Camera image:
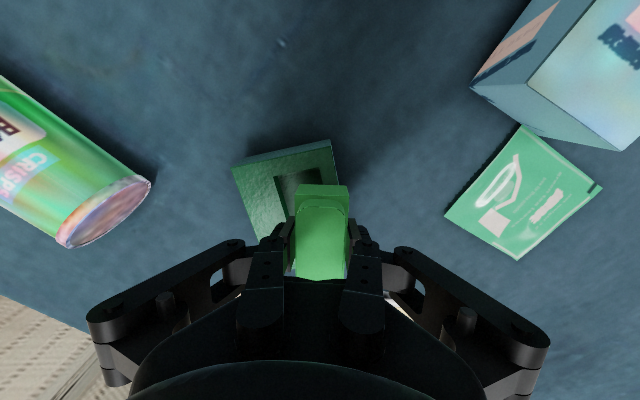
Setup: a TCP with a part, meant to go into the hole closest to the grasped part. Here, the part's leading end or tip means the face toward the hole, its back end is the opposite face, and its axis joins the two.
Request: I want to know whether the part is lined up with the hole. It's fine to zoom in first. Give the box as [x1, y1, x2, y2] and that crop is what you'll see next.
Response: [250, 120, 410, 280]
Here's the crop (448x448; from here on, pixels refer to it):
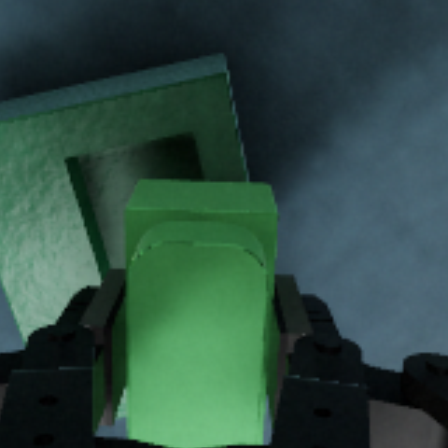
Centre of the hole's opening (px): (158, 257)
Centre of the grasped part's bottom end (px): (200, 301)
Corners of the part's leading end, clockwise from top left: (137, 178), (271, 183), (256, 409), (139, 404)
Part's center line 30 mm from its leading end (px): (196, 364)
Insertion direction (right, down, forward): [0.02, -0.39, 0.92]
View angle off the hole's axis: 26.6°
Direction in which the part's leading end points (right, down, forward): [0.04, -0.33, 0.94]
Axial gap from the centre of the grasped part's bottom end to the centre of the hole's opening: 18.9 mm
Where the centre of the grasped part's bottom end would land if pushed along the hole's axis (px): (201, 267)
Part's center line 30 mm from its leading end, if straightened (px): (198, 372)
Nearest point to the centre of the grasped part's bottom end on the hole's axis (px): (152, 290)

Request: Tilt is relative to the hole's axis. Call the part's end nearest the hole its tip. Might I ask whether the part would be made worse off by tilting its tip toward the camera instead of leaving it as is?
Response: No

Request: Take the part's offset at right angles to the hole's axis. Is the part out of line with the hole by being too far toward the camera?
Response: No

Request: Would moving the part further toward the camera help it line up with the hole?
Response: Yes

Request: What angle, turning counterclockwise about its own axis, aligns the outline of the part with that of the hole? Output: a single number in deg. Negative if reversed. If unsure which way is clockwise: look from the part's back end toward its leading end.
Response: 13.6

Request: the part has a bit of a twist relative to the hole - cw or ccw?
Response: cw
